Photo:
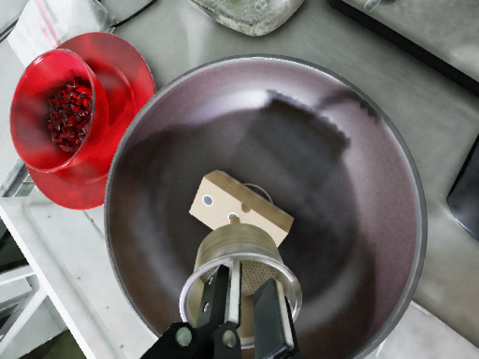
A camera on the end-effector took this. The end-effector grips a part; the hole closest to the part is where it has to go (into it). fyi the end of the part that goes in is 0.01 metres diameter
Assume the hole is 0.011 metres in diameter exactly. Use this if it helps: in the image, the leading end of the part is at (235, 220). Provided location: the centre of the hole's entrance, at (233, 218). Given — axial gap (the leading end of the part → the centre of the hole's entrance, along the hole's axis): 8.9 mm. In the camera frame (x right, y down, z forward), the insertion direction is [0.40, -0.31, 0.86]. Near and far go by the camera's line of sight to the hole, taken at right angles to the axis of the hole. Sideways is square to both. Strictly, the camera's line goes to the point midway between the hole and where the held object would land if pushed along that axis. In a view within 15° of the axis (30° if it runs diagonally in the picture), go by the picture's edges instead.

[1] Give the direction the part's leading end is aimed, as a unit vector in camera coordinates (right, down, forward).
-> [-0.06, -0.31, 0.95]

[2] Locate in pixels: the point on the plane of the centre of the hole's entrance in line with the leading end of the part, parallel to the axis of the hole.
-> (238, 216)

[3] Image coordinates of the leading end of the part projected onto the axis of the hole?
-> (229, 222)

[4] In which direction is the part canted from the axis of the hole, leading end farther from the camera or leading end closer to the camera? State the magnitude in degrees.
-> 17.9 degrees farther

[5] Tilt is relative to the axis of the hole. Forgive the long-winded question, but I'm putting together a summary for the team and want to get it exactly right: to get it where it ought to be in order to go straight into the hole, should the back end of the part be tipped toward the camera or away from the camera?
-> Away

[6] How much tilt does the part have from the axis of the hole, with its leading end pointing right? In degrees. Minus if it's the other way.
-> -20.5

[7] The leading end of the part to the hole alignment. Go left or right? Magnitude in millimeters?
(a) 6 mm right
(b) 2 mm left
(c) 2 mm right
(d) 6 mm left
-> b

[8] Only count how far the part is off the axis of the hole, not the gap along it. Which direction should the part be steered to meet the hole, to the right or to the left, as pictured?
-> It should be steered to the left.

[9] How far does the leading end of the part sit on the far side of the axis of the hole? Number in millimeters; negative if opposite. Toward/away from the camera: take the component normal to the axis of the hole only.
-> -7
